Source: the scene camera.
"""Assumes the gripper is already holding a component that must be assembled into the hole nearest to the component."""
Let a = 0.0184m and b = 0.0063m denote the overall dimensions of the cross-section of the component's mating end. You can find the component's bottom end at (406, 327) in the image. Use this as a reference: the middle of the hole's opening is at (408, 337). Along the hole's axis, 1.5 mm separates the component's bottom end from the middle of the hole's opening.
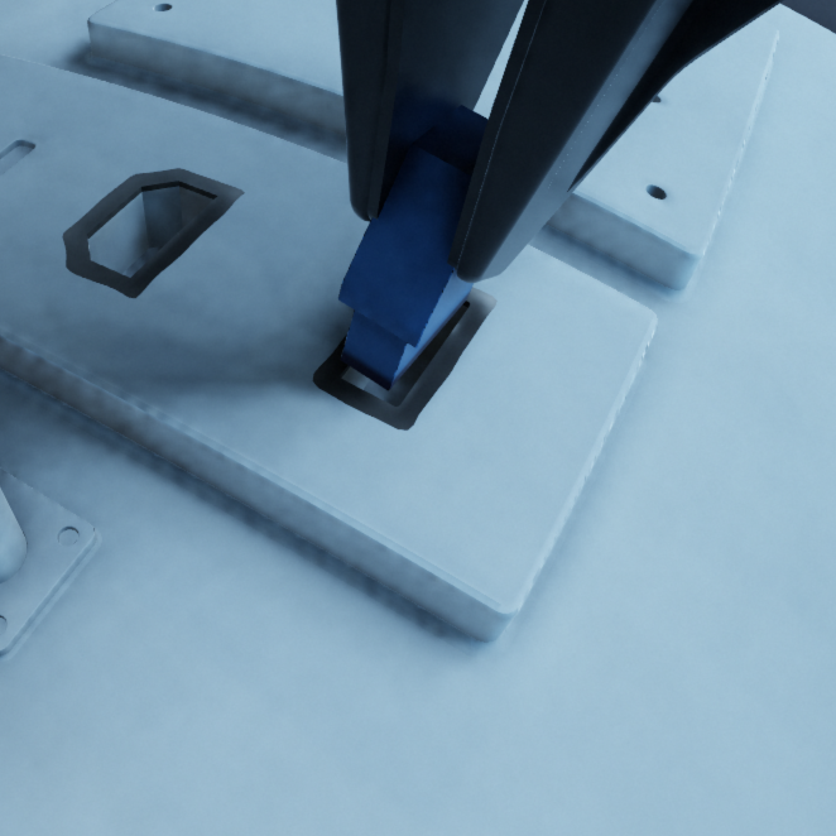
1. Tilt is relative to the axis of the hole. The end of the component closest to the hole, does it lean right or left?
It leans left.
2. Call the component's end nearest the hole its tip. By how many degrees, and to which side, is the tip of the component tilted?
5° to the left
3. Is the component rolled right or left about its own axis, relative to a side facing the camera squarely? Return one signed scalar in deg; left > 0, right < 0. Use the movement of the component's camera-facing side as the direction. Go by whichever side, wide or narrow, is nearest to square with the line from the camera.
16
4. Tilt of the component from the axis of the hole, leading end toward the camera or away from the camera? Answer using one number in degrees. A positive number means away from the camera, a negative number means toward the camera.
0
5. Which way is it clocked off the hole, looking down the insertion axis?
Clockwise
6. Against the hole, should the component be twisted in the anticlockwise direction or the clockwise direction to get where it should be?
anticlockwise
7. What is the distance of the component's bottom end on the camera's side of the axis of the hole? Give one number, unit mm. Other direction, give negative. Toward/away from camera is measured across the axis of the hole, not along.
-0.2
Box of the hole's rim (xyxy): [337, 276, 472, 409]
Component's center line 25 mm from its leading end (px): (469, 156)
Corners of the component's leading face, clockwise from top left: (422, 271), (467, 299), (388, 391), (339, 359)
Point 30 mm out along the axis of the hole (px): (456, 121)
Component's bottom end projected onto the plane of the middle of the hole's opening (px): (404, 335)
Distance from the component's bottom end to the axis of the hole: 0.5 mm
